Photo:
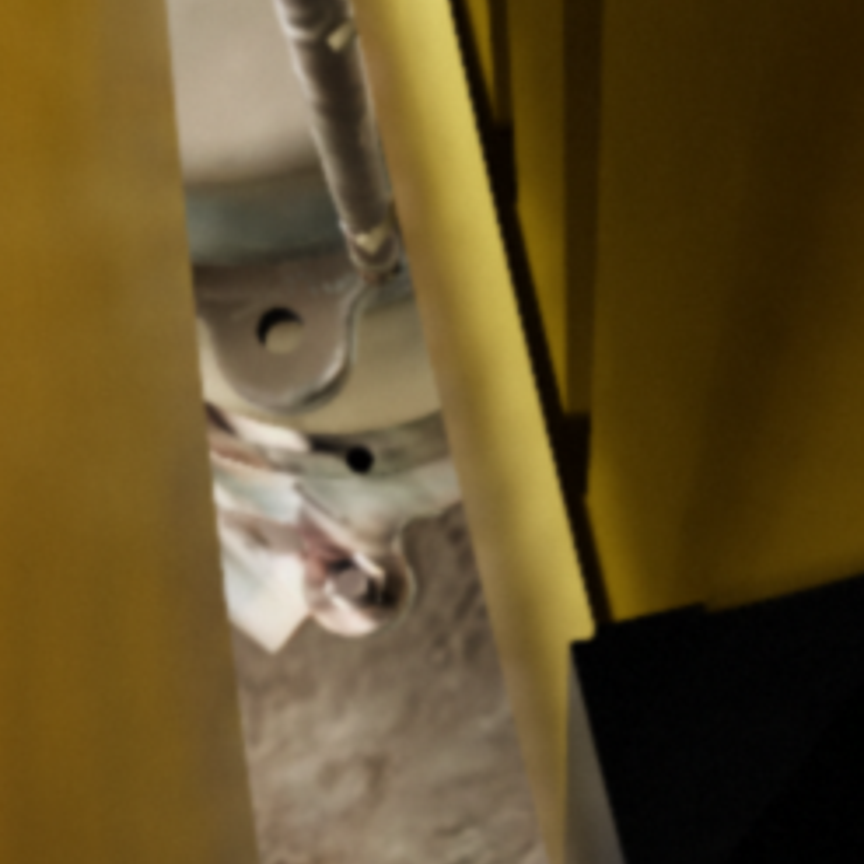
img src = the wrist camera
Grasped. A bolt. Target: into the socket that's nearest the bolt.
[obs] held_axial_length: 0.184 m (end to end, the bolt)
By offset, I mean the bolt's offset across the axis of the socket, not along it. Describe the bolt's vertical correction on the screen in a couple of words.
Move it down
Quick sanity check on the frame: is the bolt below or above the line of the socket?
Above
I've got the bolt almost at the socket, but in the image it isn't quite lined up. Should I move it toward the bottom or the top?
bottom
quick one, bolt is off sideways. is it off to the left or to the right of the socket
to the right
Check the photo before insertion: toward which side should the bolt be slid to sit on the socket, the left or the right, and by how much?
The left, 13.0 mm
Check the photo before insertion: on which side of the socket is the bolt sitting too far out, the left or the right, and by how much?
The right, 13.0 mm
